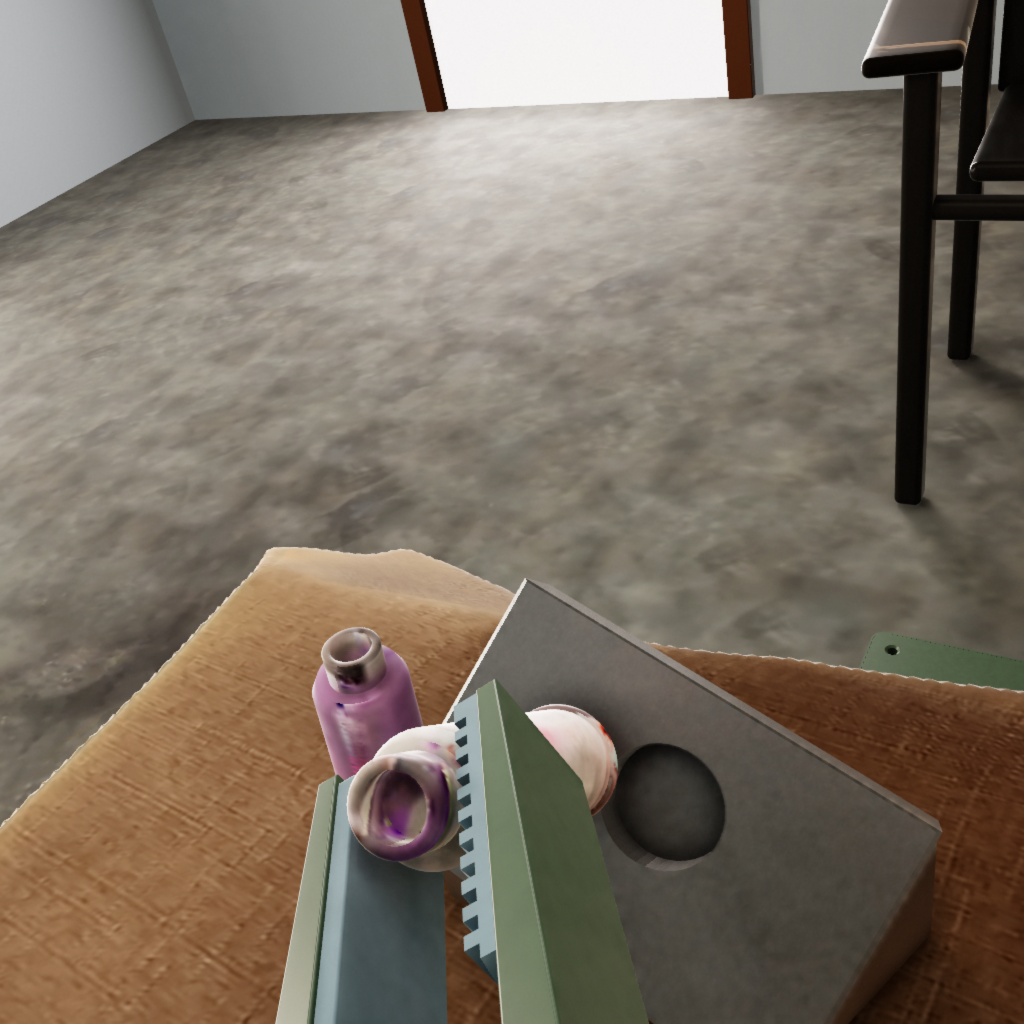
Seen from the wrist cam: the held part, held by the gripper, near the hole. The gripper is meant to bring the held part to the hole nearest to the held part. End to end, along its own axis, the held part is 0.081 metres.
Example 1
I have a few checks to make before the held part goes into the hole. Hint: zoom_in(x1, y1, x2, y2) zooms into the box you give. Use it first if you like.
zoom_in(200, 464, 760, 1024)
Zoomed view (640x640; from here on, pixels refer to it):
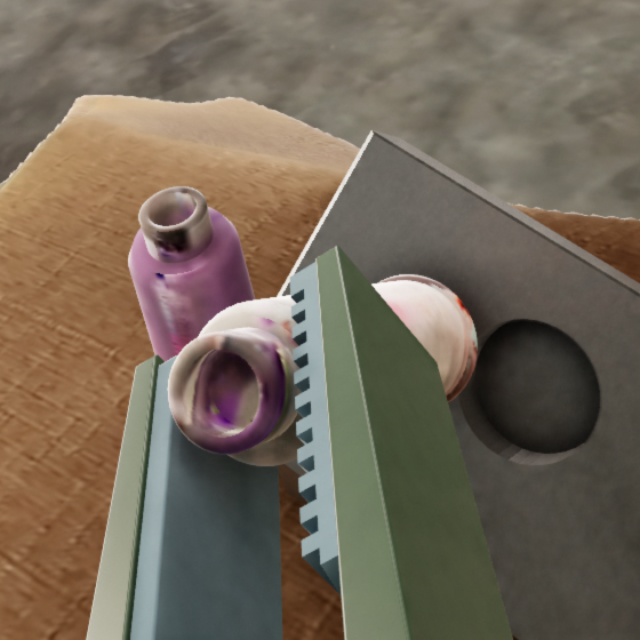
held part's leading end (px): (413, 342)
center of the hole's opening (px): (527, 391)
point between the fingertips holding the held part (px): (288, 370)
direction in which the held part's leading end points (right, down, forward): [0.33, 0.16, 0.93]
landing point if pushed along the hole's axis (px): (430, 337)
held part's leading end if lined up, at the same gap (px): (515, 398)
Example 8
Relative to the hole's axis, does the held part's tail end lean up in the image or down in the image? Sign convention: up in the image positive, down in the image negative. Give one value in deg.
1
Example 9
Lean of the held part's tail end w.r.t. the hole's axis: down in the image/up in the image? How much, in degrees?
up, 1°
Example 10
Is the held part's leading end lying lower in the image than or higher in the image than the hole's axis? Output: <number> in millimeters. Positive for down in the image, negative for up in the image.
-9
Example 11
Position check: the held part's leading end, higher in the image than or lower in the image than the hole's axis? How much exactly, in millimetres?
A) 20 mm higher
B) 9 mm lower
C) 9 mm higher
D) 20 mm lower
C
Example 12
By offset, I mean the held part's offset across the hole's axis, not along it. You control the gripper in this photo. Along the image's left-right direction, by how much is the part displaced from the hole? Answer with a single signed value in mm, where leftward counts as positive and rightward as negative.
+18 mm
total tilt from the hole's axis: 1°
